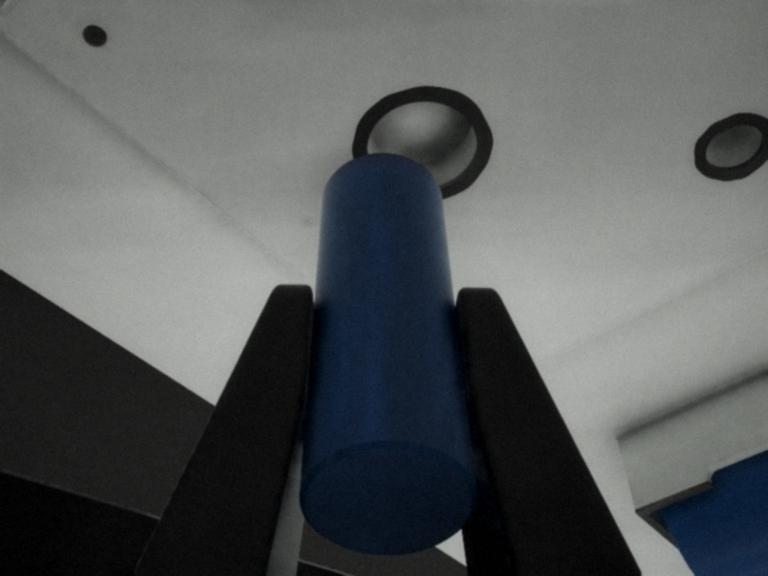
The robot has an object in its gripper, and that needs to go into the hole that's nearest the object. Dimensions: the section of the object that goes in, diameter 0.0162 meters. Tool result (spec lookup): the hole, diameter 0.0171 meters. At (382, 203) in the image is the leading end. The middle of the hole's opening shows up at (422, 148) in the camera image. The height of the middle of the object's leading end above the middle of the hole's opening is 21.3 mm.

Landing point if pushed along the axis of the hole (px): (379, 115)
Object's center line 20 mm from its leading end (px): (383, 296)

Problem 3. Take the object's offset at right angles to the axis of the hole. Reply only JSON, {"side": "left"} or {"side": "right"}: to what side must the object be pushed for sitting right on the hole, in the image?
{"side": "right"}

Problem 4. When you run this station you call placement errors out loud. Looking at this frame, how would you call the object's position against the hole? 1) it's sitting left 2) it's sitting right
1

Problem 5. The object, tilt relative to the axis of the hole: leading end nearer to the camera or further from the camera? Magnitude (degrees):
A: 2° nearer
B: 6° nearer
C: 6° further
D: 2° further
C

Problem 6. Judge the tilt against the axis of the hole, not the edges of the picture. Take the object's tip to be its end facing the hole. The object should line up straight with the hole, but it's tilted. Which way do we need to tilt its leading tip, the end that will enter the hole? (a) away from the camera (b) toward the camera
b

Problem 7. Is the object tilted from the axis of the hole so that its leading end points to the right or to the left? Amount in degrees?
0°
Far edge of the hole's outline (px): (424, 192)

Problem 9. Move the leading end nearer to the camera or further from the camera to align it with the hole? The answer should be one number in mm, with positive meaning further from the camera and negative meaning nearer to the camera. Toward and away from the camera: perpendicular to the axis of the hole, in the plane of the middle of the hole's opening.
6.7
